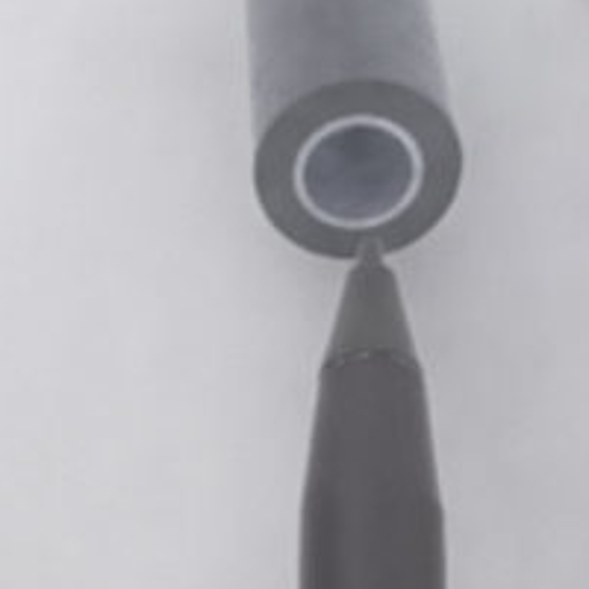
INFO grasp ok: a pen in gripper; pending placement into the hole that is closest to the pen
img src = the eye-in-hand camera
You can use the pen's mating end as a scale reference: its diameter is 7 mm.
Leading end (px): (370, 237)
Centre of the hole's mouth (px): (358, 173)
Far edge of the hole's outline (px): (364, 219)
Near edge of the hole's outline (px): (352, 125)
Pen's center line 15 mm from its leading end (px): (371, 425)
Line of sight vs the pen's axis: 50 degrees
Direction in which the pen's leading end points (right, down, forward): [0.02, -0.90, 0.43]
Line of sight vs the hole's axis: 34 degrees
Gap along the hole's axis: 12 mm
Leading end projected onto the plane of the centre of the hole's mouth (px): (357, 140)
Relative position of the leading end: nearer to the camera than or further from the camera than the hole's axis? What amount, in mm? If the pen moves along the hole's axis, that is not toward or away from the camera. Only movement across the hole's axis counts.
3 mm nearer
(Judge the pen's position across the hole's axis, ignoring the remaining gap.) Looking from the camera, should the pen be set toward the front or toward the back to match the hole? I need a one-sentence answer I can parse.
It should be set toward the back.
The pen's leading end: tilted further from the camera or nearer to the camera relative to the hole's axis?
Nearer
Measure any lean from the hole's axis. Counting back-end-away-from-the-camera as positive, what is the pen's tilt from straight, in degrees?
14 degrees
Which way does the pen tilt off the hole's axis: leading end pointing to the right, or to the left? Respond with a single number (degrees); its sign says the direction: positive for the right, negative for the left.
5
